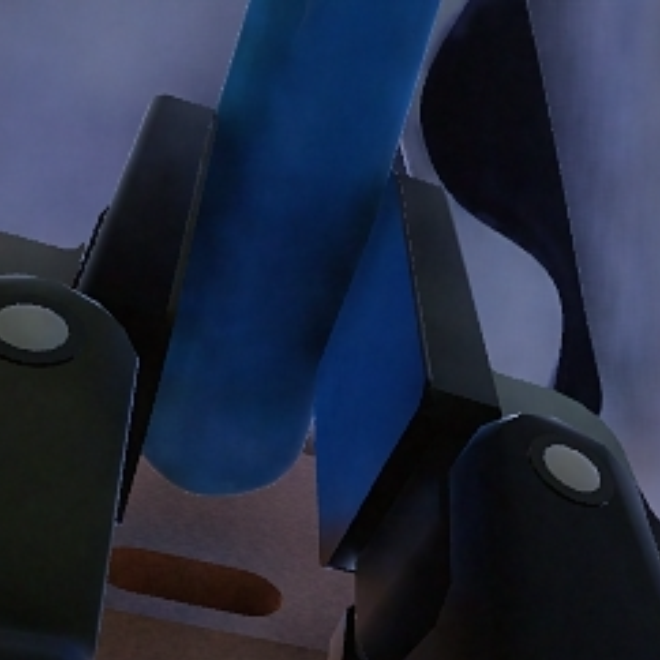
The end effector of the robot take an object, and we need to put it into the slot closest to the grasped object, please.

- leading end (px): (196, 488)
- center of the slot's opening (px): (189, 580)
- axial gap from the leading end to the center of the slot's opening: 5.8 mm
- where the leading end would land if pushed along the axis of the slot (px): (187, 522)
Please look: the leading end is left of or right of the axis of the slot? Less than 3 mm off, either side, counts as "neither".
neither
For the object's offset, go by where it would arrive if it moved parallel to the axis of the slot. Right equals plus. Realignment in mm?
2.3 mm
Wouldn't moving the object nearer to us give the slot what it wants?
Yes
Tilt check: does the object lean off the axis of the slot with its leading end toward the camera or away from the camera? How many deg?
away, 15°
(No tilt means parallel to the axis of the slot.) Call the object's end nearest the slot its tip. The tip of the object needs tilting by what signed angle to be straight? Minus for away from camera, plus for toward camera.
+15°
